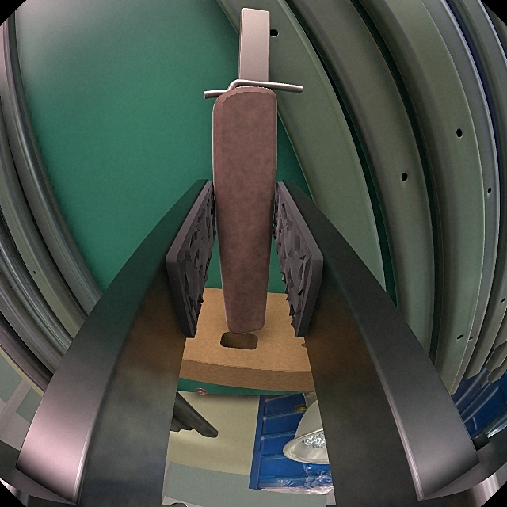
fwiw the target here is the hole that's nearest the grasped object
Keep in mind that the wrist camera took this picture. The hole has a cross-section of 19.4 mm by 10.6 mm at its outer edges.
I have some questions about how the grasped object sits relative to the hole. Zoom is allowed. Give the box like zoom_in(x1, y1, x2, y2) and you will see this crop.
zoom_in(160, 200, 360, 400)
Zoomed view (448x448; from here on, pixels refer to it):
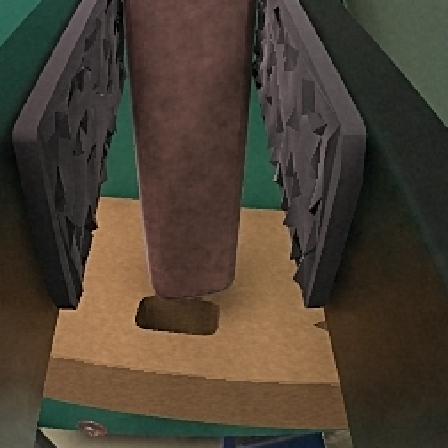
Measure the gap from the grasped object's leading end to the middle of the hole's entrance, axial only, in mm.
9.6 mm
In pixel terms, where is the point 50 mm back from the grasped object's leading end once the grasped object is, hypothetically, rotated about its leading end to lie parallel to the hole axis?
(189, 79)
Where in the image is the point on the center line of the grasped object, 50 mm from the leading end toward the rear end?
(191, 76)
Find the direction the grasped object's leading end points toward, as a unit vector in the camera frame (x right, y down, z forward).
[-0.02, 0.89, 0.46]
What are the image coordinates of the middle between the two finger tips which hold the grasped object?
(190, 21)
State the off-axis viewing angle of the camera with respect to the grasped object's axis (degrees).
45 deg
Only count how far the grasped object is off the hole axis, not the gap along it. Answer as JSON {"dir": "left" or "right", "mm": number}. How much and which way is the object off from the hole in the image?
{"dir": "right", "mm": 3.4}
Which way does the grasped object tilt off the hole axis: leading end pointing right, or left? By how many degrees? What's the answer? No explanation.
Left, 1 deg
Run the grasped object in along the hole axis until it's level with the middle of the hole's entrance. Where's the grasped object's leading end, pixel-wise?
(192, 314)
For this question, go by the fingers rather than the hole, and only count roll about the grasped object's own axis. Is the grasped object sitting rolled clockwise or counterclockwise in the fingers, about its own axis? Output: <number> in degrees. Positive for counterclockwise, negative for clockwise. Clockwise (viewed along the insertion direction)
+12
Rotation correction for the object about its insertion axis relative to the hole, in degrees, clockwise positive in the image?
+20
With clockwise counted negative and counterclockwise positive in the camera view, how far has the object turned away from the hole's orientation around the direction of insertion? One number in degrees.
+20°
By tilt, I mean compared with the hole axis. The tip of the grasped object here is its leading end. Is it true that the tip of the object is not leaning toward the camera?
No
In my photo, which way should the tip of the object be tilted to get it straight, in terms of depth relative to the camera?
Away from the camera
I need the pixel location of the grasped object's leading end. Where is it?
(191, 286)
